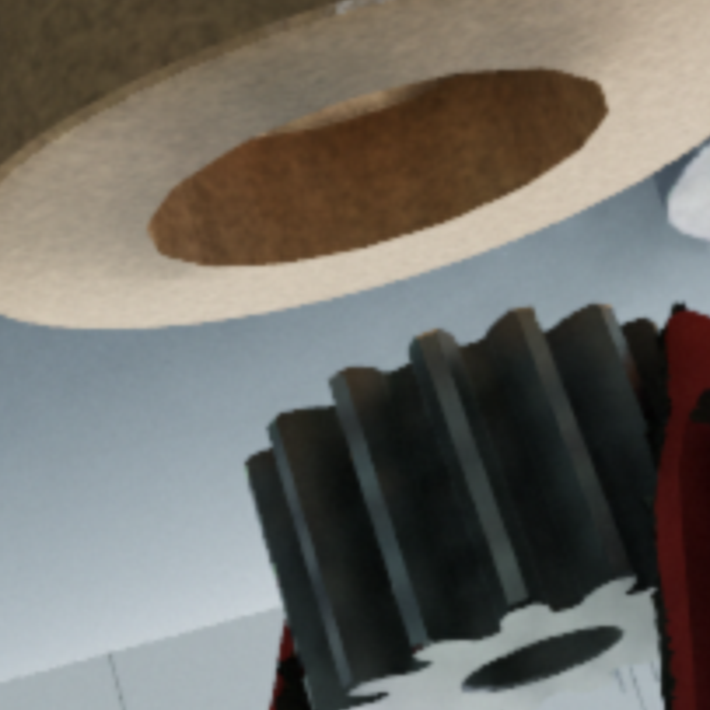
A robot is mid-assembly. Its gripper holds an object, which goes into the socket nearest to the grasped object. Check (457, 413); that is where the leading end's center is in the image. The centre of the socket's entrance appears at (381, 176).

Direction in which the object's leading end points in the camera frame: [-0.31, -0.86, 0.41]
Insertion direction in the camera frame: [-0.29, -0.93, 0.22]
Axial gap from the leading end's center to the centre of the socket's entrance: 25.0 mm
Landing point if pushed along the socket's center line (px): (384, 176)
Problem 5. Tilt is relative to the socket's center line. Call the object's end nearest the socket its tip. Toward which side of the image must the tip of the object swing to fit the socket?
Right
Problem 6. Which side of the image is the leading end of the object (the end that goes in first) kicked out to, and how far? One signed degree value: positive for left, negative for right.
2°
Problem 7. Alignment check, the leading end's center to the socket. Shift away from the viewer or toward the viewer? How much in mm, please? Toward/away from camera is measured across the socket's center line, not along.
0.2 mm toward
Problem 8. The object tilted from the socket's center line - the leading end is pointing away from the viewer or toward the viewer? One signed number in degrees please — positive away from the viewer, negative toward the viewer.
12
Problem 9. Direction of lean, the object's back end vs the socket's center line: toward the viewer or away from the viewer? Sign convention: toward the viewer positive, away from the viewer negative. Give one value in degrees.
12
